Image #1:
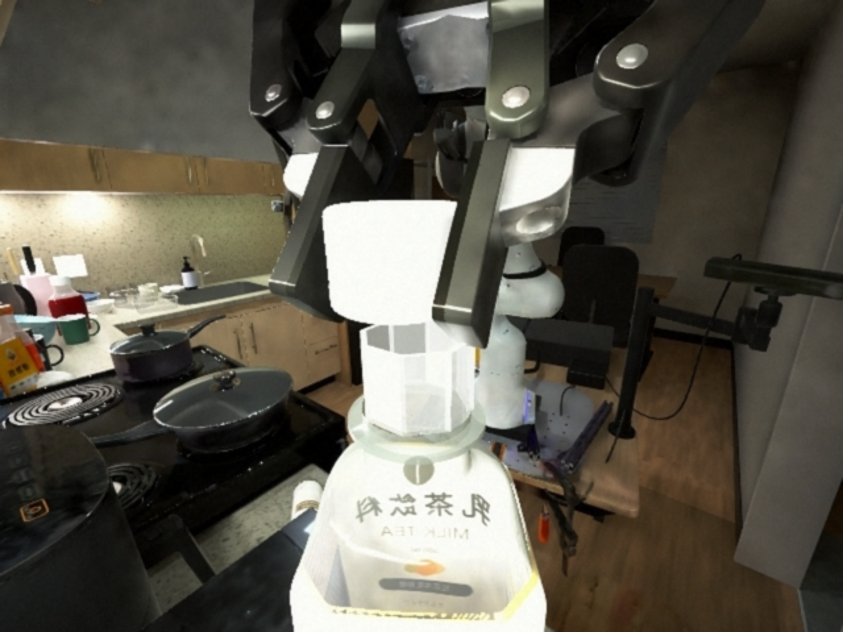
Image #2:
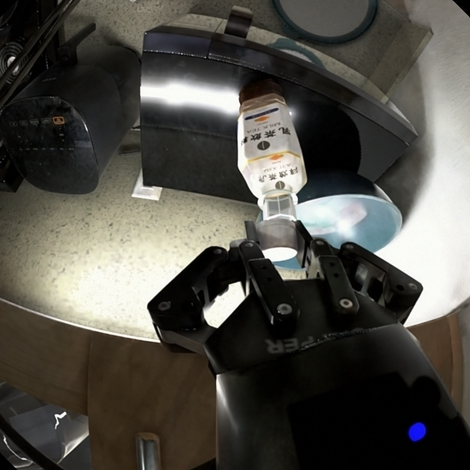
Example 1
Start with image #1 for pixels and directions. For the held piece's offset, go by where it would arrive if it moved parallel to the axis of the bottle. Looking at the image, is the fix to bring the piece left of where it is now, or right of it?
The fix is to bring it right.
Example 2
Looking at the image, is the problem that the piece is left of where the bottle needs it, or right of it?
It's left of it.
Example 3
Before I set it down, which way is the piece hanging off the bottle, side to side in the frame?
Left
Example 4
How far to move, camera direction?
6.5 mm toward the camera.
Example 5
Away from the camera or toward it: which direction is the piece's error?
Away from the camera.
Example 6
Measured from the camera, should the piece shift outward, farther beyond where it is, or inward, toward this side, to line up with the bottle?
Inward
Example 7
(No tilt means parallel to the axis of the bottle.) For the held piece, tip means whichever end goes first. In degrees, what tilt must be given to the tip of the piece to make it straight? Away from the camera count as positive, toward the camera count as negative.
-6.8°
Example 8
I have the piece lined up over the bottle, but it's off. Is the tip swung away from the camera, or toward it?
Away from the camera.
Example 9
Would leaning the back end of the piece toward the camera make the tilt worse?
Yes
